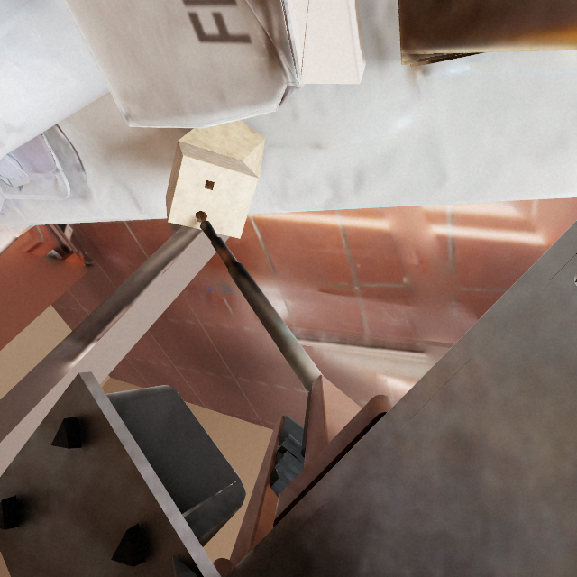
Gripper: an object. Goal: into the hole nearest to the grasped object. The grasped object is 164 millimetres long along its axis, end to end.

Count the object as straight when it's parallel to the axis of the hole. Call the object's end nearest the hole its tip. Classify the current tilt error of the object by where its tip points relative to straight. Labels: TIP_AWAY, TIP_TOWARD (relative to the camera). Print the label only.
TIP_TOWARD

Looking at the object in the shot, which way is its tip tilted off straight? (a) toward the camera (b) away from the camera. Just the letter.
a

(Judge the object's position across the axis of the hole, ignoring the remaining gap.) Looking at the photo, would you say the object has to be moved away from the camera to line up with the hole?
No

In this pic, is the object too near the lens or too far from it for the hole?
Too far

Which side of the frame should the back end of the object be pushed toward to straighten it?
Left
